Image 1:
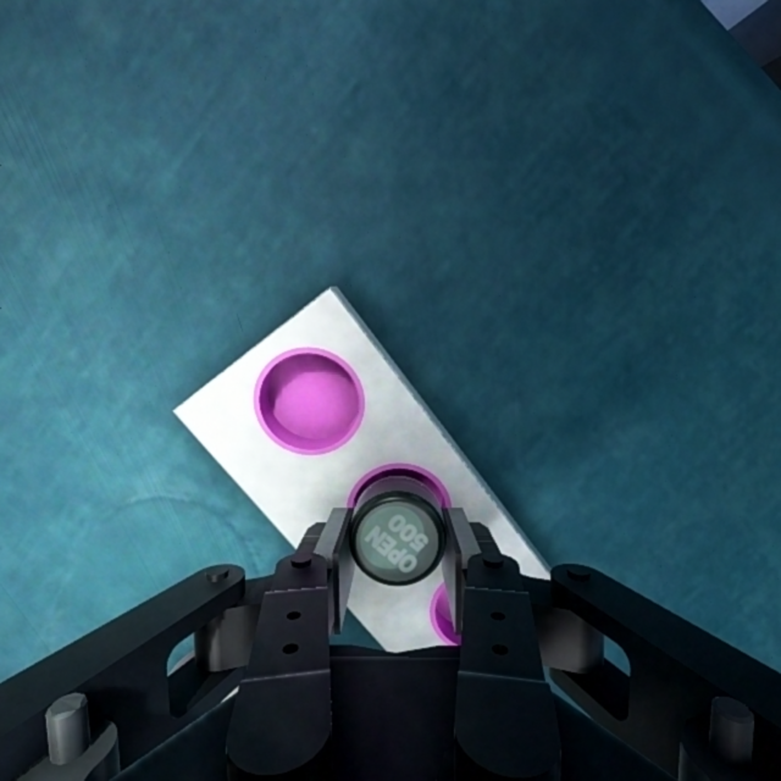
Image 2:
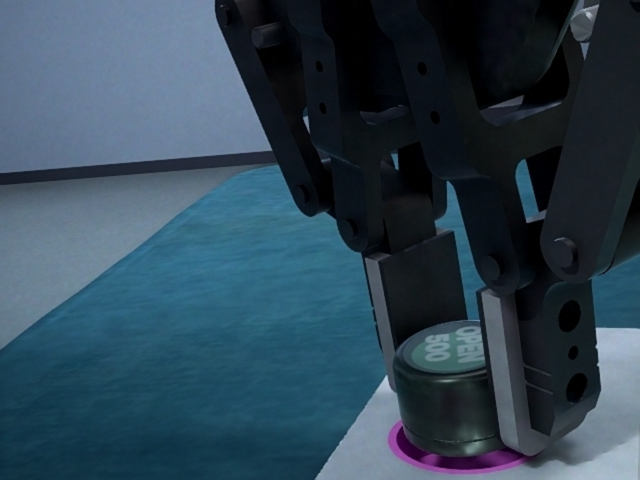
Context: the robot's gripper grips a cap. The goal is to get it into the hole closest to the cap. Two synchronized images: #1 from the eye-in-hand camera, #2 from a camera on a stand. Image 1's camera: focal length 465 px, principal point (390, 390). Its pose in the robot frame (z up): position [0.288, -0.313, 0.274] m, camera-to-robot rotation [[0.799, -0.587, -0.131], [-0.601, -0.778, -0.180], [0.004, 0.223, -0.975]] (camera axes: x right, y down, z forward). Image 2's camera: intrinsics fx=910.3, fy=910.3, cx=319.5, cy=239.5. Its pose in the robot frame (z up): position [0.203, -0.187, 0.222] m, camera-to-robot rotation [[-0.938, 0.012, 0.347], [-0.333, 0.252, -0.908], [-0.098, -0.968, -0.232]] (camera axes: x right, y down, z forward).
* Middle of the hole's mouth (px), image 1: (399, 512)
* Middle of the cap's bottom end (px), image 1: (398, 518)
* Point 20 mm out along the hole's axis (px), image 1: (400, 544)
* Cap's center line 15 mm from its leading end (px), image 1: (397, 536)
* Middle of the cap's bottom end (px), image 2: (468, 420)
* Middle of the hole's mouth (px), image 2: (467, 435)
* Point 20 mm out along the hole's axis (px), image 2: (461, 352)
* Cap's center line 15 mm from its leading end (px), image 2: (458, 362)
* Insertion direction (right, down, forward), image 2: [0.10, 0.97, 0.23]
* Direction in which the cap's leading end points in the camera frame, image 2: [0.19, 0.93, 0.32]
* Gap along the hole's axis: 3.7 mm
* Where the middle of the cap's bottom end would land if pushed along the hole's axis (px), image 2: (469, 435)
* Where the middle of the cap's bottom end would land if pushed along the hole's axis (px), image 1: (397, 513)

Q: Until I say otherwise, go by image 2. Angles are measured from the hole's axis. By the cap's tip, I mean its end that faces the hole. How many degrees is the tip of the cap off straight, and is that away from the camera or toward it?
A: 6°, away from the camera

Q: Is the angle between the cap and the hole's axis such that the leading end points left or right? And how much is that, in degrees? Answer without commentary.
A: Right, 5°

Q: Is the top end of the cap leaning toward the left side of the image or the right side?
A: Left side

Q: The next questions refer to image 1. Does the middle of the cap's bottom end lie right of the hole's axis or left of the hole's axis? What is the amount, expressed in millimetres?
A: Left, 0.4 mm

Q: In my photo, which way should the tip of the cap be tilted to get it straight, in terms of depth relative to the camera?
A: Toward the camera
